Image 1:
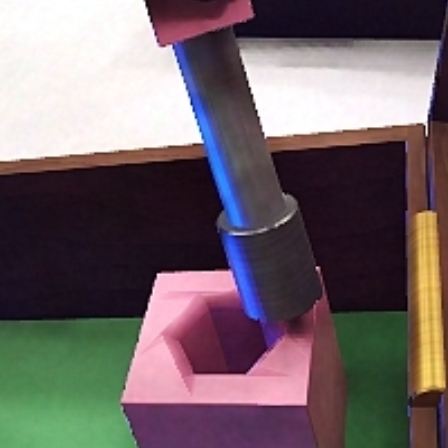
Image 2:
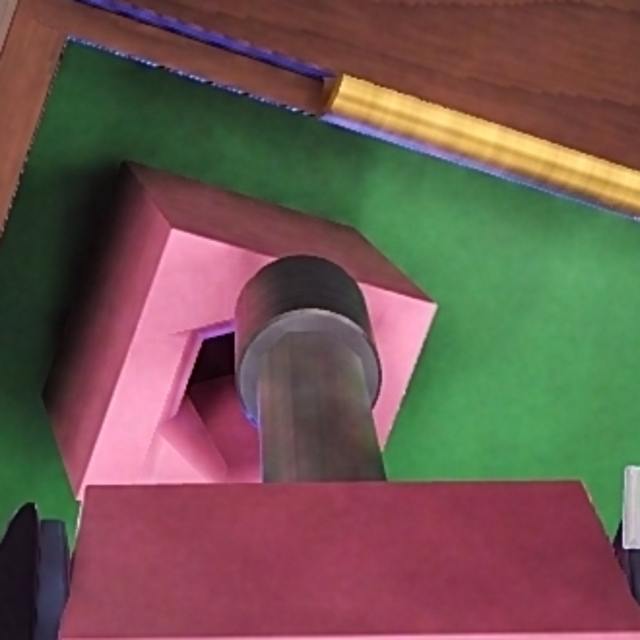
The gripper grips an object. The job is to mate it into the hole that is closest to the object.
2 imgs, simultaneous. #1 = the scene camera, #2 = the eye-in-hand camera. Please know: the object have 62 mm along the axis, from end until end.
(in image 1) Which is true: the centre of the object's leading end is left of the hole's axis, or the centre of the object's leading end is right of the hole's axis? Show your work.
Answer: Leading end at (283, 299), hole at (223, 331)
Gap along the axis ≈ 4.9 mm
Pushed straight in, it lands at (290, 324)
Its miss has a component of 66.1 px right
Scale that way ≈ 6.99 px/mm
Offset = 66.1 / 6.99 = 9.5 mm
So: Right

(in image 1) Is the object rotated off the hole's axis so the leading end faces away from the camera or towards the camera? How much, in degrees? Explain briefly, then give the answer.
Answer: Leading end at (283, 299)
30 mm back along its center line: (223, 105)
If it were straight, that would be at (236, 124)
The difference has a component of 26.9 px away from the camera
At about 4.17 px/mm, that's 26.9 / 4.17 = 6.5 mm
Its tail end leans asin(6.5 / 30) = 13° that way, so its leading end points towards the camera
So: 13° towards

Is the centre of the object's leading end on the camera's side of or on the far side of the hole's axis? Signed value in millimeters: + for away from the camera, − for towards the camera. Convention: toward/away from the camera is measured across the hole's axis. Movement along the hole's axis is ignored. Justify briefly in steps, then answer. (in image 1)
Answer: Image 1: leading end at (283, 299), hole at (223, 331)
Image 2: leading end at (300, 317), hole at (259, 402)
Let g be the gap along the axis, d the offset away from image 1's camera, and s the offset to the right in image 1
s ≈ 9.5 mm
In image 1 it looks 1.8 mm out along the axis: 0.72 g + 0.69 d - 0.03 s = 1.8
In image 2 it looks -4.0 mm out along the axis: 0.43 g - 0.48 d - 0.76 s = -4.0
Solving: g = 5.0 mm, d = -2.2 mm
So: -2.2

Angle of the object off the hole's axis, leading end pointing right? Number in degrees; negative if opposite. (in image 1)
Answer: 1
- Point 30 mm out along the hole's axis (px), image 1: (171, 166)
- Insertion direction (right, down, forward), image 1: [0.28, 0.85, 0.45]
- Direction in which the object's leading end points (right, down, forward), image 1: [0.31, 0.92, 0.25]
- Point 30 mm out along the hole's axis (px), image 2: (357, 552)
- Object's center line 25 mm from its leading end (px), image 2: (316, 437)
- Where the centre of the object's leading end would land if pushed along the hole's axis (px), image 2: (286, 299)

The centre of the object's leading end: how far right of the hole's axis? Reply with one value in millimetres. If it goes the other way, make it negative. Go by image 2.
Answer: 2.5

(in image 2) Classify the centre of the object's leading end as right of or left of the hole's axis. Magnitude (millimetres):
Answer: 2.5 mm right
